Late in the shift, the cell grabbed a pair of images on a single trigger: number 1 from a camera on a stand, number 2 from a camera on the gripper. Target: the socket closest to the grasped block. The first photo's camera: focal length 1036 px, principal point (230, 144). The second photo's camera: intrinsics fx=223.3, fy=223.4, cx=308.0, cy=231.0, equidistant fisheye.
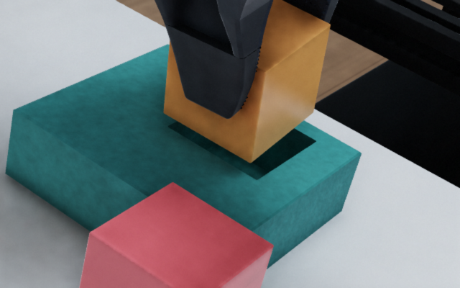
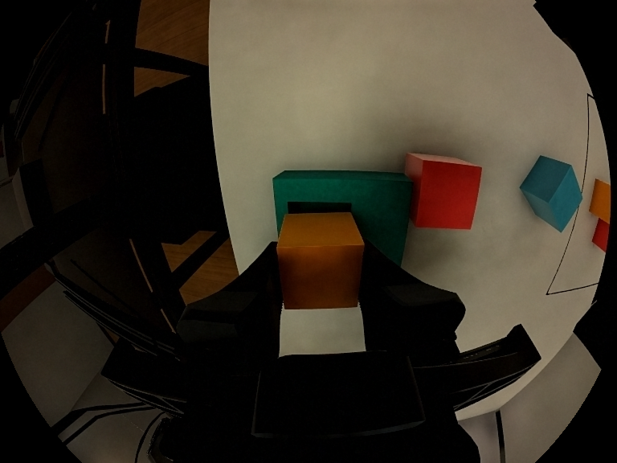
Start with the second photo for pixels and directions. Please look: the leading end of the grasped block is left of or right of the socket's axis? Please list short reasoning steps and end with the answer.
Leading end at (318, 241), socket at (319, 231)
Gap along the axis ≈ 7.2 mm
Pushed straight in, it lands at (320, 236)
Its miss has a component of 1.9 px right
Scale that way ≈ 1.5 px/mm
Offset = 1.9 / 1.5 = 1.3 mm
Answer: Right

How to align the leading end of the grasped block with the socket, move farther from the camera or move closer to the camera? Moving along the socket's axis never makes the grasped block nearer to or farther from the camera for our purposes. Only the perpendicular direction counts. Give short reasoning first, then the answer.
The second photo: leading end at (318, 241), socket at (319, 231)
The first photo: leading end at (239, 113), socket at (243, 133)
Let g be the gap along the axis, d the offset away from the second photo's camera, and s the offset to the right in the second photo
s ≈ 1.3 mm
In the second photo it looks 6.4 mm out along the axis: 0.45 g + 0.89 d - 0.01 s = 6.4
In the first photo it looks 6.9 mm out along the axis: 0.85 g + 0.36 d - 0.38 s = 6.9
Solving: g = 7.2 mm, d = 3.6 mm
Answer: Closer

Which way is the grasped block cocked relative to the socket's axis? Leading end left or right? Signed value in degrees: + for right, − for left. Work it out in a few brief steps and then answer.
Leading end at (318, 241)
30 mm back along its center line: (320, 269)
If it were straight, that would be at (310, 268)
The difference has a component of 9.3 px right
At about 1.91 px/mm, that's 9.3 / 1.91 = 4.9 mm
Its tail end leans asin(4.9 / 30) = 9° that way, so its leading end points left
Answer: -9
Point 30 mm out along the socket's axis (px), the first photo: (262, 64)
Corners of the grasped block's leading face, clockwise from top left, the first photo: (162, 113), (229, 67), (313, 113), (250, 164)
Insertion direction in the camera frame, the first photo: [-0.22, 0.82, 0.53]
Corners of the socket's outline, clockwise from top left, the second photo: (287, 201), (351, 202), (349, 259), (291, 255)
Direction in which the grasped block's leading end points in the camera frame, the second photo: [0.01, -0.45, 0.90]
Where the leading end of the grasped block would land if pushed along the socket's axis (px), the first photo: (234, 129)

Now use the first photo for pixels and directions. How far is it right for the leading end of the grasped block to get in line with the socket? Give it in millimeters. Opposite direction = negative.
3.5
